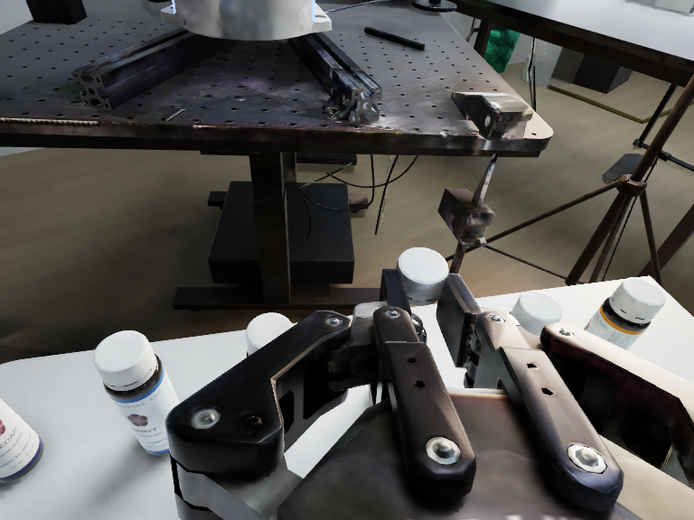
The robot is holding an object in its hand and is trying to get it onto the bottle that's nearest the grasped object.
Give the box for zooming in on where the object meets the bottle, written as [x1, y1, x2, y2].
[320, 250, 440, 370]
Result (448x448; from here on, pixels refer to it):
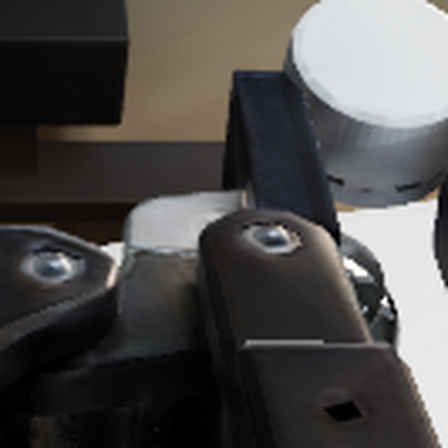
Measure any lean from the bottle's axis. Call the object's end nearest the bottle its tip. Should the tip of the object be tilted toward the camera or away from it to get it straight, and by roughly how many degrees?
Toward the camera, 4.1°
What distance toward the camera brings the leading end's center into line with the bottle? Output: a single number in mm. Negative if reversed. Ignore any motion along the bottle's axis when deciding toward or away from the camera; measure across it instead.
-2
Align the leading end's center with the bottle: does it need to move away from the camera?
Yes
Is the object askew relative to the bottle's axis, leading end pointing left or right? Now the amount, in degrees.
0.8° left
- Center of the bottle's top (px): (323, 274)
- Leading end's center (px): (362, 134)
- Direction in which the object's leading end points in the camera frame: [-0.05, 0.68, 0.73]
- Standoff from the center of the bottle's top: 29 mm
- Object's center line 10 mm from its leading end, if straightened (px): (378, 72)
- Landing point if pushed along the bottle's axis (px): (322, 289)
